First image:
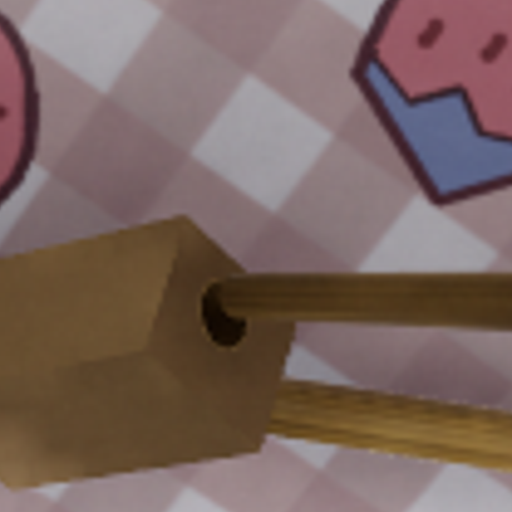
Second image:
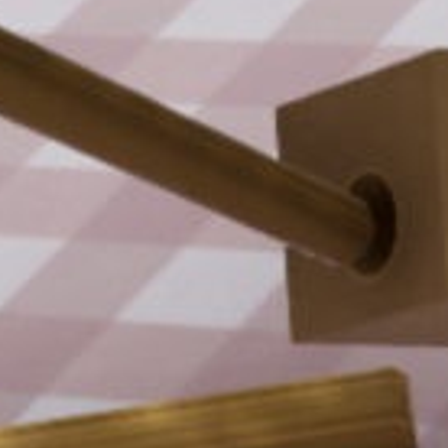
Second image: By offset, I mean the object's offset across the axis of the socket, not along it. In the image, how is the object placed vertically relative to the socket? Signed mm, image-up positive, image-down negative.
-1 mm
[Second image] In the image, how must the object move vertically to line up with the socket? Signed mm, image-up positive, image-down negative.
+1 mm
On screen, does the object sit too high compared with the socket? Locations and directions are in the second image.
No
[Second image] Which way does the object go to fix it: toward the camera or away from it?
Away from the camera, 2 mm.
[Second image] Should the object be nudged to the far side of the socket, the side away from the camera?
Yes
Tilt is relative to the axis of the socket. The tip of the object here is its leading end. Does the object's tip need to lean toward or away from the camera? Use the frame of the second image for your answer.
It needs to lean toward the camera.
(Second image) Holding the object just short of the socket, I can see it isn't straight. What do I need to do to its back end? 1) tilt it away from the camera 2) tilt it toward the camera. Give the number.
1
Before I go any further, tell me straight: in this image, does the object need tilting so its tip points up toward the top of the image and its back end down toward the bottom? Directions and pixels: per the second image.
Yes
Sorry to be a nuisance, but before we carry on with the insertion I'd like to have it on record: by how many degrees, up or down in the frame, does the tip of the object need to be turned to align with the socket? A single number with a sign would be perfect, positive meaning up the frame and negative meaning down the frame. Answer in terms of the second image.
+18°
